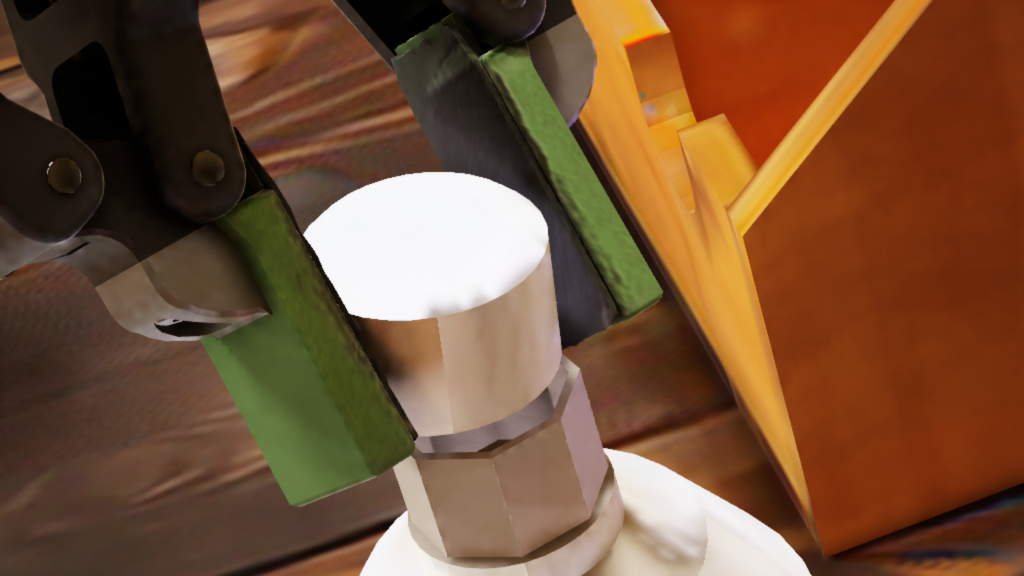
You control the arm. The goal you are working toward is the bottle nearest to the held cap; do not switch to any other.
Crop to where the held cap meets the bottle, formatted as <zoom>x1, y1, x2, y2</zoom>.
<zoom>230, 56, 750, 576</zoom>
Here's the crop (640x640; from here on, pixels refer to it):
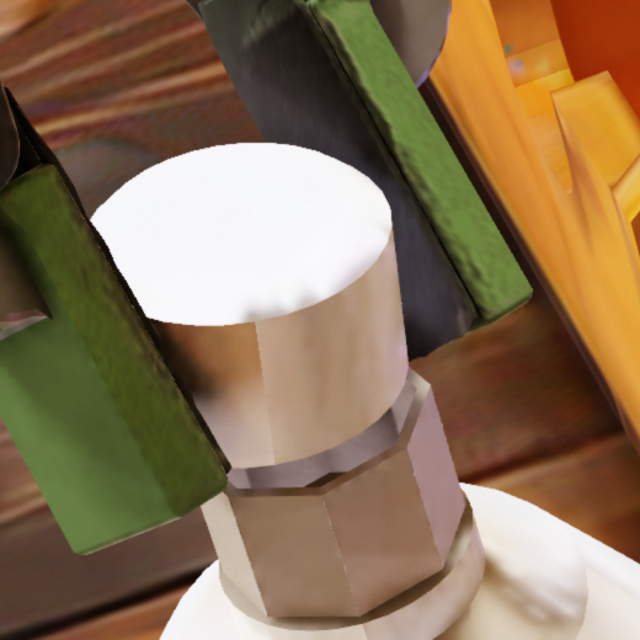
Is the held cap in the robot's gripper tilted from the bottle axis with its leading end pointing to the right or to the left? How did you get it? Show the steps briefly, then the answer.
Leading end at (255, 375)
20 mm back along its center line: (233, 221)
If it were straight, that would be at (207, 228)
The difference has a component of 27.0 px to the right
At about 9.55 px/mm, that's 27.0 / 9.55 = 2.8 mm
Its top leans asin(2.8 / 20) = 8° that way, so its leading end points to the left
Answer: left
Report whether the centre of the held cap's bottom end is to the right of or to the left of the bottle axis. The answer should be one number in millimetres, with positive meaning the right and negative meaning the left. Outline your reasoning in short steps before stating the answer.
Leading end at (255, 375), bottle at (306, 417)
Gap along the axis ≈ 6.2 mm
Pushed straight on, it lands at (270, 420)
Its miss has a component of 35.8 px to the left
Scale that way ≈ 9.27 px/mm
Offset = 35.8 / 9.27 = 3.9 mm
Answer: -3.9
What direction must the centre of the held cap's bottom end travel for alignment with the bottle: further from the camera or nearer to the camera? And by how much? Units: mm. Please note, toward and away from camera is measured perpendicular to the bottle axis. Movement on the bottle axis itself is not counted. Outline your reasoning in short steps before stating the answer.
Leading end at (255, 375), bottle at (306, 417)
Gap along the axis ≈ 6.2 mm
Pushed straight on, it lands at (270, 420)
Its miss has a component of 9.0 px further from the camera
Scale that way ≈ 5.47 px/mm
Offset = 9.0 / 5.47 = 1.6 mm
Answer: nearer, 1.6 mm
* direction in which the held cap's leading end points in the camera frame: [0.10, 0.82, 0.56]
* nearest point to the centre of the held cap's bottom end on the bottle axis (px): (292, 373)
